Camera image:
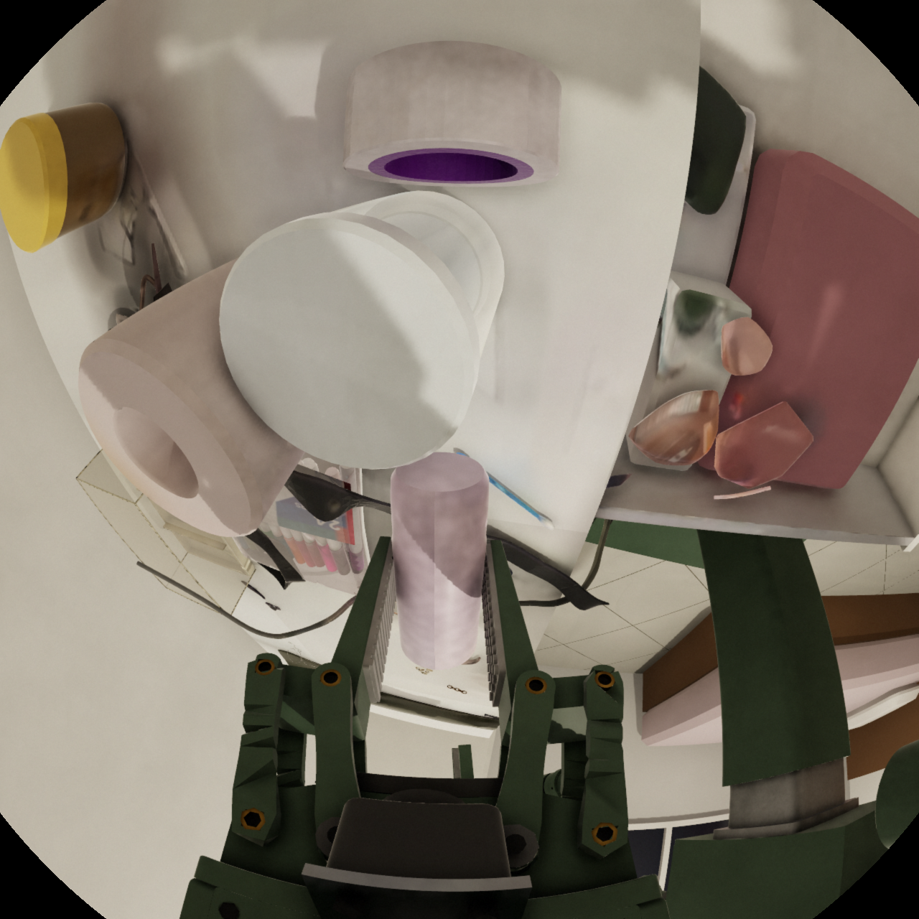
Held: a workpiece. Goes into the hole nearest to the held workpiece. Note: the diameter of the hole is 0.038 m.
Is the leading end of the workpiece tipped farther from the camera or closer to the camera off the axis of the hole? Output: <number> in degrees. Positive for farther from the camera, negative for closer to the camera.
4
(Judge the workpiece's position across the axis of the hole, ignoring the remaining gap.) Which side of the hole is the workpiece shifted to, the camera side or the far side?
The far side, 4.1 mm.
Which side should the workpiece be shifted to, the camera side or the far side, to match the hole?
The camera side, 4.1 mm.
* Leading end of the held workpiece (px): (440, 469)
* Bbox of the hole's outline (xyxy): [384, 152, 517, 181]
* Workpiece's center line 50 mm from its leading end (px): (438, 574)
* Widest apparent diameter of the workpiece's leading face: 93 px
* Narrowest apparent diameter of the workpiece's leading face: 42 px
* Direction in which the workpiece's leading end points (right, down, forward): [0.04, -0.91, -0.42]
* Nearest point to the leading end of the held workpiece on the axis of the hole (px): (442, 475)
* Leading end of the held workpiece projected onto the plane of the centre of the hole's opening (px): (448, 171)
